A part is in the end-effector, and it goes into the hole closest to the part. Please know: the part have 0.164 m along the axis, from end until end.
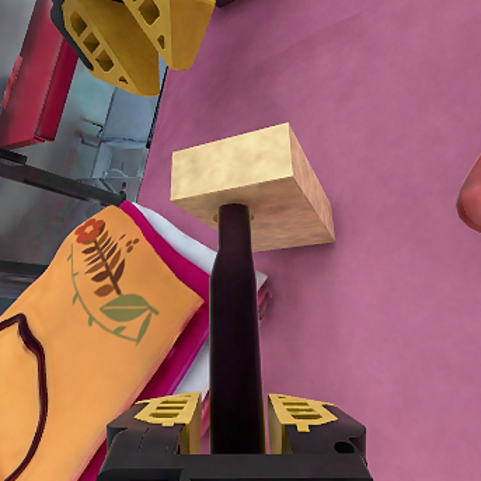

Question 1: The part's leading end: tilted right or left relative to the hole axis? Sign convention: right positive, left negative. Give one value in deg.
1
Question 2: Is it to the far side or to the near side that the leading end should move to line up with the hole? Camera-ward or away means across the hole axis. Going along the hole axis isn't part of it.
Far side
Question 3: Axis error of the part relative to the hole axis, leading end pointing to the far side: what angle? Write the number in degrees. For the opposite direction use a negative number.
0
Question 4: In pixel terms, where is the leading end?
[233, 208]
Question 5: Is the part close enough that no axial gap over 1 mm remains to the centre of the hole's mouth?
Yes
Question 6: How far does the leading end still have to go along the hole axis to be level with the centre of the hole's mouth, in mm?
0 mm
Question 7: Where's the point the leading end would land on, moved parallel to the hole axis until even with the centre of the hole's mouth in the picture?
[233, 207]
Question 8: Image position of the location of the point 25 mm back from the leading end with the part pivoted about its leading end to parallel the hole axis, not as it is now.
[234, 253]
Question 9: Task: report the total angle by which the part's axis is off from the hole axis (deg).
1
